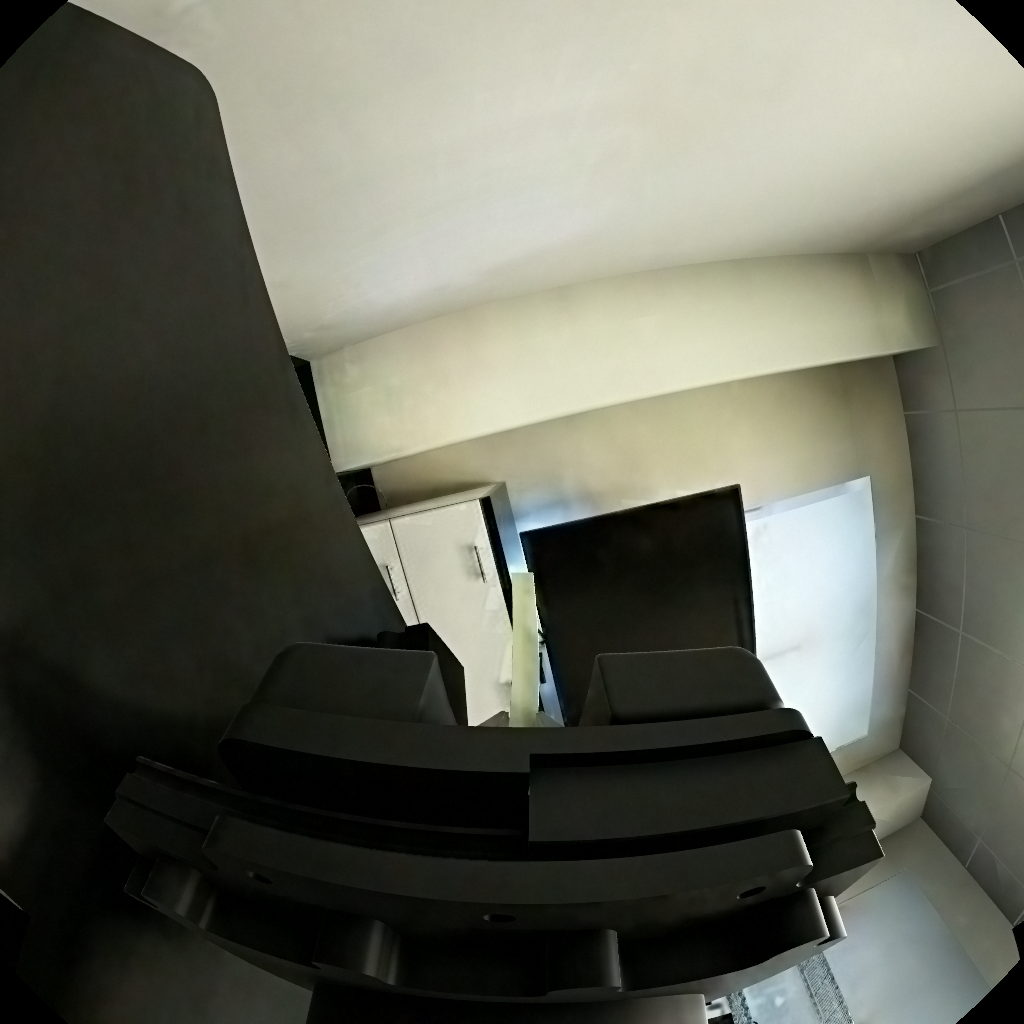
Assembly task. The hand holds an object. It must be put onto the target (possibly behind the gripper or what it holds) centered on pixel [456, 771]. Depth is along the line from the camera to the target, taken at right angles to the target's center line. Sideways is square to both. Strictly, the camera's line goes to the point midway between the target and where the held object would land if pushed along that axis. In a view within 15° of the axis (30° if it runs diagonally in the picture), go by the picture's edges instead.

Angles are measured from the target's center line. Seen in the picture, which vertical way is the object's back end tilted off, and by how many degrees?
Down, 11°
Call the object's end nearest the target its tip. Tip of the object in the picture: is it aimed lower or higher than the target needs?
higher
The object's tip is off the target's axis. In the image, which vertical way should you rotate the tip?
Down
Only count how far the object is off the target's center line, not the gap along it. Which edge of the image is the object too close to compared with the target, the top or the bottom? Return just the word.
top
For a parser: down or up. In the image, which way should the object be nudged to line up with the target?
down
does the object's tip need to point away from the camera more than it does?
yes
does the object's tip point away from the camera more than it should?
no
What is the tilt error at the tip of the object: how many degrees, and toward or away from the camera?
9° toward the camera
